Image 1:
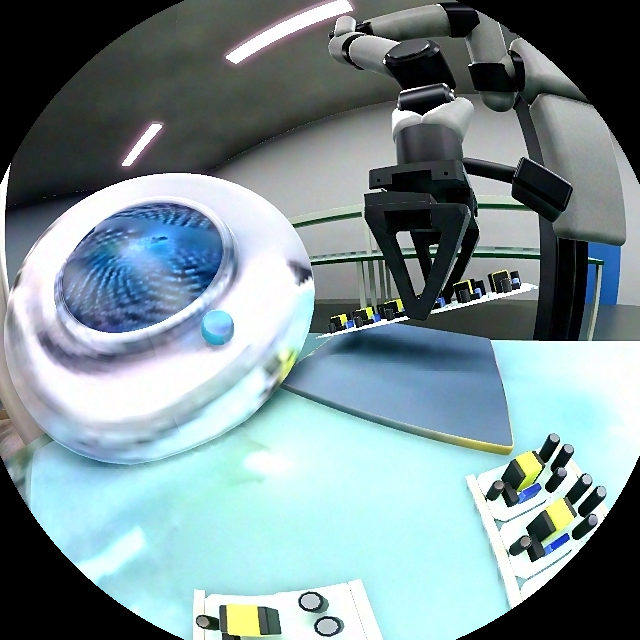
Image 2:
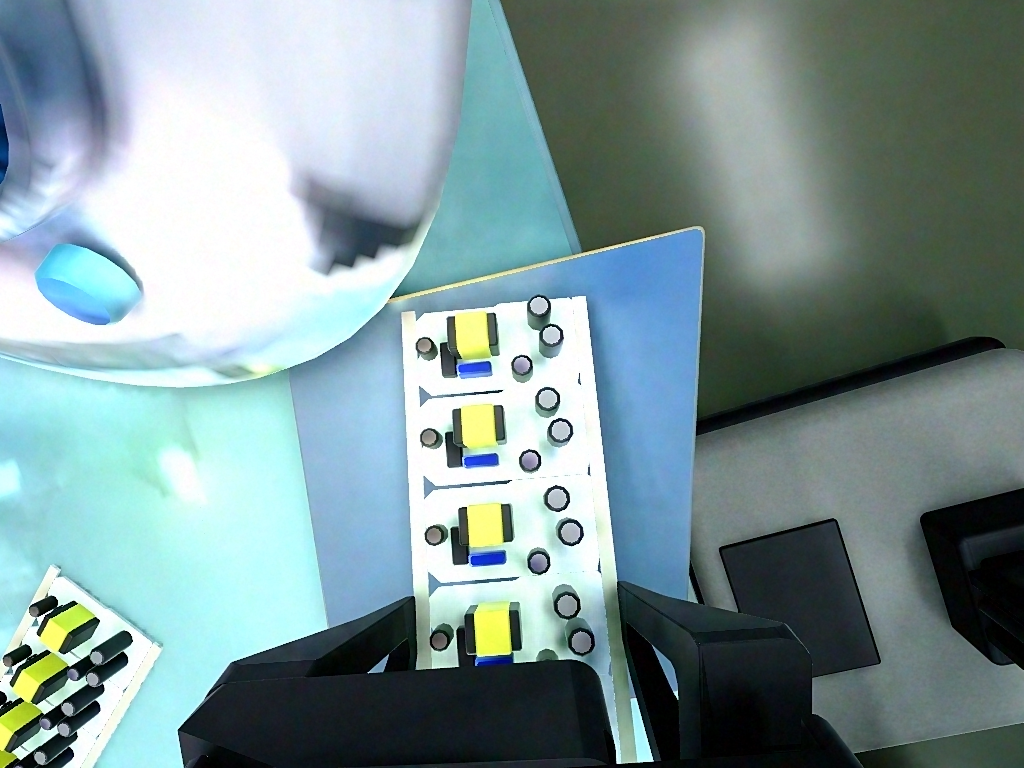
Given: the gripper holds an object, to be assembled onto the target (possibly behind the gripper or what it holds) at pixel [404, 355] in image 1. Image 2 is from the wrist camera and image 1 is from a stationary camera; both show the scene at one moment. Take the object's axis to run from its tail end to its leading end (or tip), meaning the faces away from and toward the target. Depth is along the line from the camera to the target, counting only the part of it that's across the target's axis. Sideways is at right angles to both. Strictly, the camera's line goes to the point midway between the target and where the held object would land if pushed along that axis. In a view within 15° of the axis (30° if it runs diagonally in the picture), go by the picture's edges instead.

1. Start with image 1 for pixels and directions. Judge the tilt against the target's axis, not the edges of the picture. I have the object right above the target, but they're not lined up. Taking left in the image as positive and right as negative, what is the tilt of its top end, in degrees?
13°
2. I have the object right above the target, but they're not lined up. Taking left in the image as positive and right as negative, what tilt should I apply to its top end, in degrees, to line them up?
-13°
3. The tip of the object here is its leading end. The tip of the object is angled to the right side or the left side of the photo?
It is angled to the right side.
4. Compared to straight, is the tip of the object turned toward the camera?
Yes
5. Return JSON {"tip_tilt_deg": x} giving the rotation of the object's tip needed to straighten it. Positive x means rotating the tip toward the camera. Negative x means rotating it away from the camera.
{"tip_tilt_deg": -14}
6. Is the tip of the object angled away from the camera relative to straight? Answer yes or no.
no
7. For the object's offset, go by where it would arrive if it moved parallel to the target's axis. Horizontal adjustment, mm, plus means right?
-14.0 mm
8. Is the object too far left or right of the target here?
right
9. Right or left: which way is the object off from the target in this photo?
It's off to the right.
